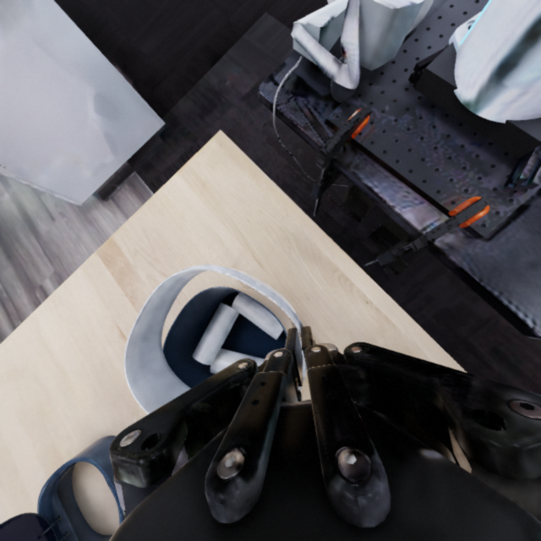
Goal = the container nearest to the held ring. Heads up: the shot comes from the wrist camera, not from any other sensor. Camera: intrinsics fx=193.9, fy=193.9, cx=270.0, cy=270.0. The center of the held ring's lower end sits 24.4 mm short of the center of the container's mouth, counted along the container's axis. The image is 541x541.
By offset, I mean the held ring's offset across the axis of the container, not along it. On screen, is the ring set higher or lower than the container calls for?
higher

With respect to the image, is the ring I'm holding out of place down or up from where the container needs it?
up

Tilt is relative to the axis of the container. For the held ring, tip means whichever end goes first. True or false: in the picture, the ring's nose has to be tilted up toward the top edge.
False

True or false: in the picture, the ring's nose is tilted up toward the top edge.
True

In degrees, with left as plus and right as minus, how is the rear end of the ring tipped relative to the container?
-3°
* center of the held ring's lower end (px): (228, 339)
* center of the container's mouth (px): (223, 354)
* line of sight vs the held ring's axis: 29°
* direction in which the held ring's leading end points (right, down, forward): [0.11, -0.06, 0.99]
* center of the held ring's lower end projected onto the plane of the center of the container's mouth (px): (237, 334)
